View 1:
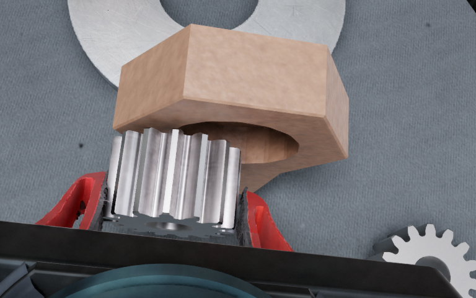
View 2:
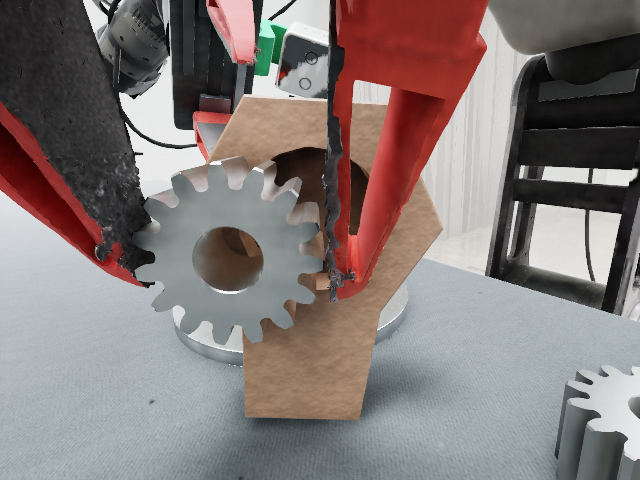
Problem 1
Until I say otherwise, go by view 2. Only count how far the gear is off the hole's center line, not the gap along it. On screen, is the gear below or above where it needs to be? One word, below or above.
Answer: below
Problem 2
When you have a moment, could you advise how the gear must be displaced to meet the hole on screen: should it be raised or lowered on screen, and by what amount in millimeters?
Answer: Raised, 1.8 mm
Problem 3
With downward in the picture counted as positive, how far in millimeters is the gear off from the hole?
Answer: +1.8 mm
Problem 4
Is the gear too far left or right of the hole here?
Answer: left
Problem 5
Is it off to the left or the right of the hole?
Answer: left
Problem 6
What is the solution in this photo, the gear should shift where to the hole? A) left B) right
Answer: B
